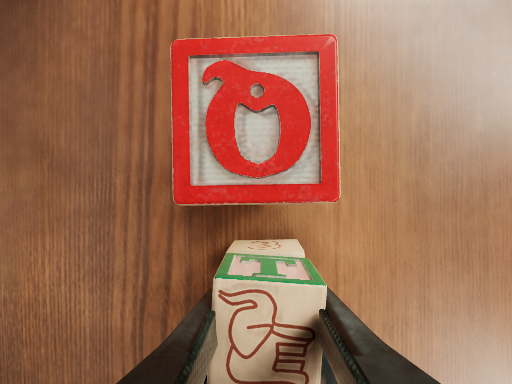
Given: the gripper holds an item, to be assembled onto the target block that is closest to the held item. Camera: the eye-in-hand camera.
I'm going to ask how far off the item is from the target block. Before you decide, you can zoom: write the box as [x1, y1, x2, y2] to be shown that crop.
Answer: [180, 210, 320, 350]
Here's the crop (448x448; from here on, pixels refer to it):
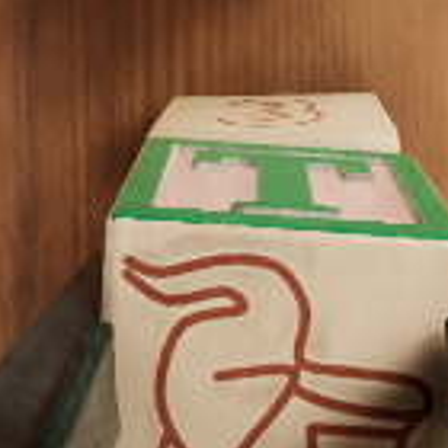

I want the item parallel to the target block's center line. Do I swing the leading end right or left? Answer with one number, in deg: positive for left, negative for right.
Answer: -1

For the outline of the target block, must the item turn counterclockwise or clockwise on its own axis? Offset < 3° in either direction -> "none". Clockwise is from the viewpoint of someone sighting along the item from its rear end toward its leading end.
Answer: counterclockwise

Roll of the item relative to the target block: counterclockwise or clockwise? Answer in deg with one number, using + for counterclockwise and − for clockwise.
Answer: -5

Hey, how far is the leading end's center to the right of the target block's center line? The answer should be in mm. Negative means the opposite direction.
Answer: -0.3

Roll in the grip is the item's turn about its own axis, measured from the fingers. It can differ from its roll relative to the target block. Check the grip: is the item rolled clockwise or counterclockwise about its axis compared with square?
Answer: clockwise

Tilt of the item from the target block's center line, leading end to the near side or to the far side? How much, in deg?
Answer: near side, 1°
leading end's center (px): [271, 278]
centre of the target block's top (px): [274, 261]
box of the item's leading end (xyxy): [129, 134, 414, 421]
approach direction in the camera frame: [0.04, 0.00, 1.00]
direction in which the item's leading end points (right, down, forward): [0.01, -0.02, 1.00]
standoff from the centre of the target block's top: 6.0 mm
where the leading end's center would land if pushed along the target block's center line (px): [271, 260]
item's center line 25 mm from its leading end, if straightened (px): [268, 380]
